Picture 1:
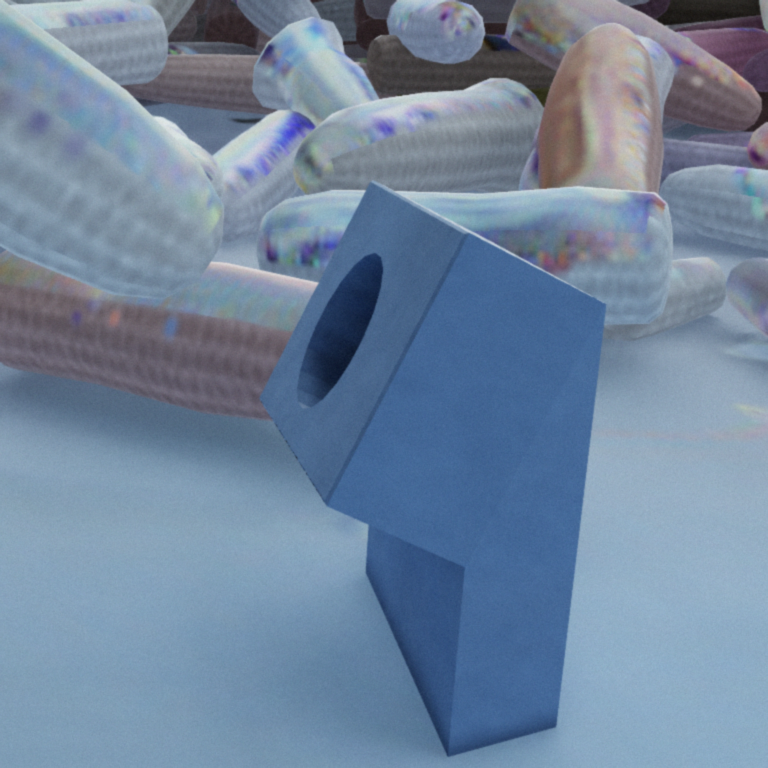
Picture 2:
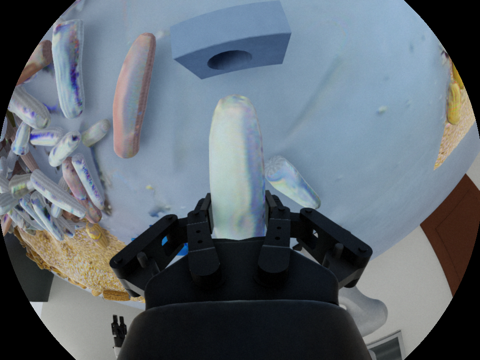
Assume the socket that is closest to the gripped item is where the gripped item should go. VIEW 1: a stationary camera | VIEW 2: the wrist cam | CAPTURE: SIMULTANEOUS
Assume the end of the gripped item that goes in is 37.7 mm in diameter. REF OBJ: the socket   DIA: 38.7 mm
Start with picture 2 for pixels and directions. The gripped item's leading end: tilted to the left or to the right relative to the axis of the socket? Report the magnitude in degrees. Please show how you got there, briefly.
Leading end at [234, 96]
50 mm back along its center line: [236, 155]
If it were straight, that would be at [244, 154]
The difference has a component of 7.5 px to the left
At about 1.22 px/mm, that's 7.5 / 1.22 = 6.1 mm
Its tail end leans asin(6.1 / 50) = 7° that way, so its leading end points to the right
=> 7° right
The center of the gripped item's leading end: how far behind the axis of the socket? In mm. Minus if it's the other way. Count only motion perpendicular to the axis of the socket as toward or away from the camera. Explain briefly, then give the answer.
Picture 2: leading end at [234, 96], socket at [229, 60]
Picture 1: leading end at [207, 262], socket at [338, 330]
Let g be the gap along the axis, d the offset away from picture 2's camera, and s the offset to the right in picture 2
s ≈ -2.1 mm
In picture 2 it looks 30.1 mm out along the axis: 0.9 g + 0.43 d = 30.1
In picture 1 it looks -1.0 mm across the axis (down is positive): 0.98 d + 0.22 s = -1.0
Solving: g = 33.7 mm, d = -0.5 mm
=> -0.5
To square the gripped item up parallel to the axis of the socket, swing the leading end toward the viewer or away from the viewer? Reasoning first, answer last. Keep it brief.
If it were straight, the gripped item would be seen about 77° from end-on
It's seen about 71° from end-on
Its tail end leans 77 - 71 = 6° toward the viewer, so its leading end points away from the viewer
=> toward
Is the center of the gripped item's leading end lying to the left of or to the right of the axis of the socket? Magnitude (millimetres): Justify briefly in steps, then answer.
Leading end at [234, 96], socket at [229, 60]
Gap along the axis ≈ 33.6 mm
Pushed straight in, it lands at [227, 61]
Its miss has a component of 2.5 px to the left
Scale that way ≈ 1.18 px/mm
Offset = 2.5 / 1.18 = 2.1 mm
=> 2.1 mm left
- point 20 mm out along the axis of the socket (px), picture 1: [261, 293]
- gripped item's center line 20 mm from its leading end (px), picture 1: [131, 211]
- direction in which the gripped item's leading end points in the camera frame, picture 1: [0.81, 0.54, 0.22]
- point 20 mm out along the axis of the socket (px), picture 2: [233, 81]
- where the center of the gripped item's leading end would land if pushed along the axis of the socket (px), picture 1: [338, 325]
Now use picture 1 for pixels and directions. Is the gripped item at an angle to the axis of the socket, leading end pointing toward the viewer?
yes
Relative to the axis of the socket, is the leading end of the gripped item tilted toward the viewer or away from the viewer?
toward
